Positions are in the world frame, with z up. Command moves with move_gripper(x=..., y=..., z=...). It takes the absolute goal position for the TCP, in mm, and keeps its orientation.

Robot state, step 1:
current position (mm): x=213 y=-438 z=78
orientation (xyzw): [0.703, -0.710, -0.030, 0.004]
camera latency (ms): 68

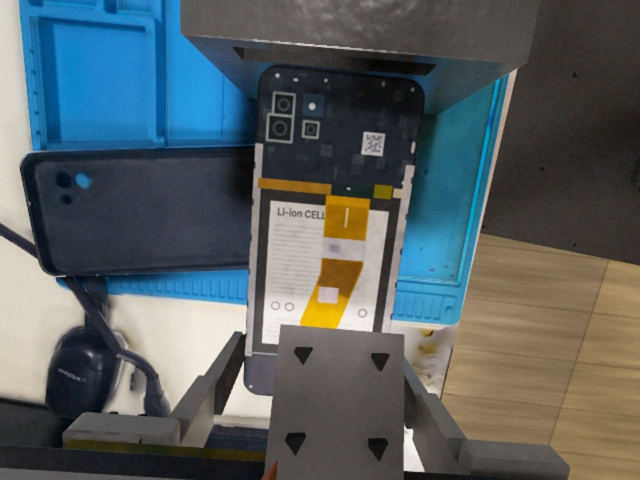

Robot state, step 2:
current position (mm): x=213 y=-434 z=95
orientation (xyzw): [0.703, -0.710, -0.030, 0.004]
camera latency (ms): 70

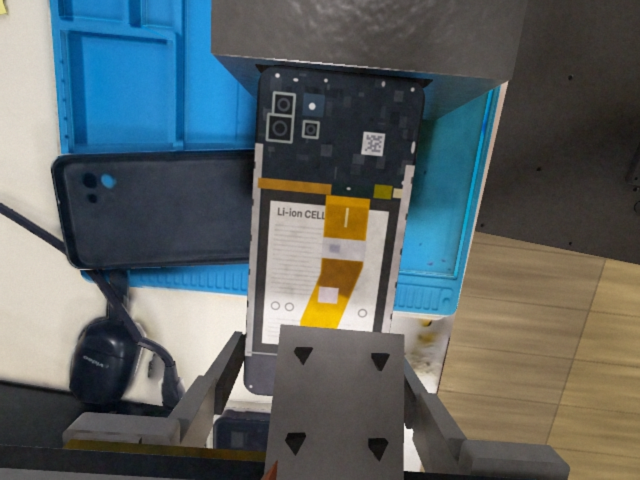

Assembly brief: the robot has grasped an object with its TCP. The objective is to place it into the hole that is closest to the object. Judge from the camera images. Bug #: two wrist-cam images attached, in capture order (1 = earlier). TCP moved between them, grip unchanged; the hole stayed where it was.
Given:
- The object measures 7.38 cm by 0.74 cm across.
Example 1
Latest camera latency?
70 ms
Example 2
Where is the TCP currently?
x=213 y=-434 z=95
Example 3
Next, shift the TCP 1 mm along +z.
move_gripper(x=213, y=-434, z=96)
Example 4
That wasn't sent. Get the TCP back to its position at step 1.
move_gripper(x=213, y=-438, z=78)
